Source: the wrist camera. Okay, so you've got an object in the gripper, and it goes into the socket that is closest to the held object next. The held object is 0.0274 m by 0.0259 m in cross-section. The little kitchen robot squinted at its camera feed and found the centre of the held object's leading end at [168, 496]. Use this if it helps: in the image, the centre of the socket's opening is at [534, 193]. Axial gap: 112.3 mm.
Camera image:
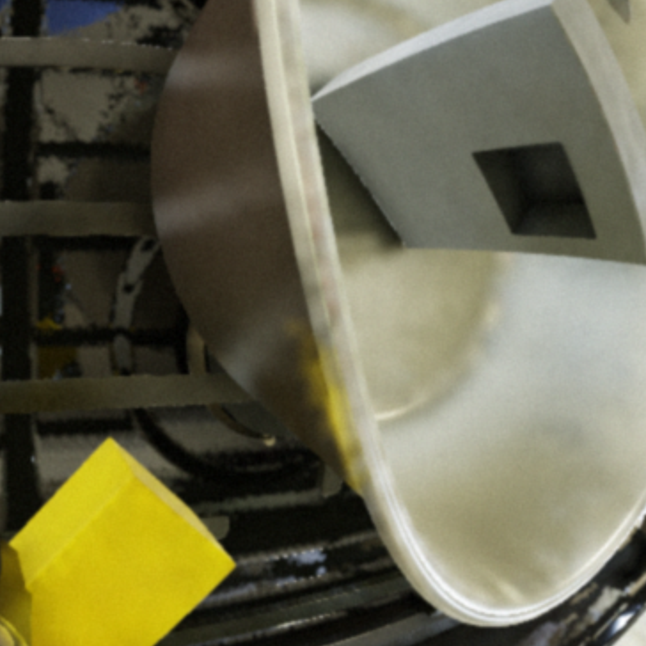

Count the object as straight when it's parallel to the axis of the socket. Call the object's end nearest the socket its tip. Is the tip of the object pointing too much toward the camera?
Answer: No
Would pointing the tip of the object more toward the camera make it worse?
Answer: No
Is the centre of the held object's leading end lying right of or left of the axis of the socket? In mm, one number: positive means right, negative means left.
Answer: -18.6
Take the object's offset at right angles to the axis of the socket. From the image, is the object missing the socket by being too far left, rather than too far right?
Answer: Yes
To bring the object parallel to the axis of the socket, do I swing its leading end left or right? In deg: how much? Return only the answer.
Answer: right, 1°
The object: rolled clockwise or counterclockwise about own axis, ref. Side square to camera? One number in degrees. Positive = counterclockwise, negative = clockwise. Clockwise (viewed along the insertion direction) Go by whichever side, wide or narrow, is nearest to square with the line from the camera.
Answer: -25
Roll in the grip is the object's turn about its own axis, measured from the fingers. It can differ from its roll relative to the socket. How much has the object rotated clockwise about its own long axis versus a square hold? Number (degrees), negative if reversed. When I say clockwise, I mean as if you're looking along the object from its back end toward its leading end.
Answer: 4
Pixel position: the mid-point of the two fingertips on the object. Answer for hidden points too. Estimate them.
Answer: [39, 624]
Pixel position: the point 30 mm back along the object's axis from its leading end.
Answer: [63, 602]
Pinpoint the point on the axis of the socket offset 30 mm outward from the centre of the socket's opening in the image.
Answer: [486, 267]
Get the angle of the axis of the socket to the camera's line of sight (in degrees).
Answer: 43°
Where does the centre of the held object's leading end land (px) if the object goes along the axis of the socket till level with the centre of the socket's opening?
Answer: [478, 141]
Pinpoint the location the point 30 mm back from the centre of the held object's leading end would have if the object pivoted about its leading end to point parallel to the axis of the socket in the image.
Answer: [65, 599]
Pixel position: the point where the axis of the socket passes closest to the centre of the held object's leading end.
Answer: [239, 563]
